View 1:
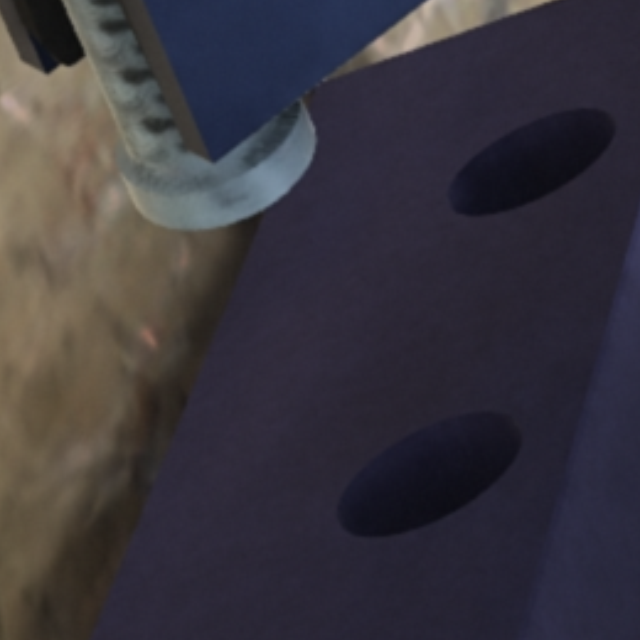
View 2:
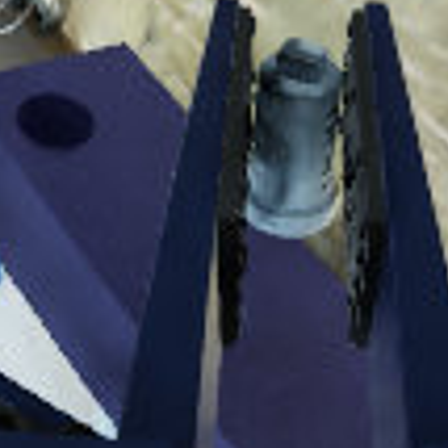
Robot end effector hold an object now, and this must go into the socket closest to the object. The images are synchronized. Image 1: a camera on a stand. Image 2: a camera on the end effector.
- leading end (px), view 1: x=225, y=167
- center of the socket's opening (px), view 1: x=429, y=473
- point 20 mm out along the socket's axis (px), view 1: x=333, y=297
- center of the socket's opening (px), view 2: x=200, y=304
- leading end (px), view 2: x=288, y=204
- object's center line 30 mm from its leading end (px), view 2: x=301, y=67
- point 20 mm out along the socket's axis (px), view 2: x=227, y=241
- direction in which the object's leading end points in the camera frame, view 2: [-0.09, 0.78, 0.62]
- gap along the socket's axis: 33.1 mm
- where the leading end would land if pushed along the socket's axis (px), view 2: x=236, y=313
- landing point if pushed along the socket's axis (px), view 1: x=385, y=460

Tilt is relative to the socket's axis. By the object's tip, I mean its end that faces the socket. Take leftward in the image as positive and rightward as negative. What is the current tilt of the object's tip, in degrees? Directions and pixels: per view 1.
4°

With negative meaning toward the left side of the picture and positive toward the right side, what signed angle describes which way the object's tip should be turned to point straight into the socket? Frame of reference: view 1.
+4°

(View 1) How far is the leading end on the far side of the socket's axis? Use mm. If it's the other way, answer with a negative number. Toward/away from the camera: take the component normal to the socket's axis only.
7.1

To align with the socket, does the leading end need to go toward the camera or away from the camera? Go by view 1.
toward

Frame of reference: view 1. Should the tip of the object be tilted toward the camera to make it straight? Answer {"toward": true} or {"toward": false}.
{"toward": true}

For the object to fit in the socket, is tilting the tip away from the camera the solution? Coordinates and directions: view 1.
No

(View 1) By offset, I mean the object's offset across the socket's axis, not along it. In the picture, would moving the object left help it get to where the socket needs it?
No
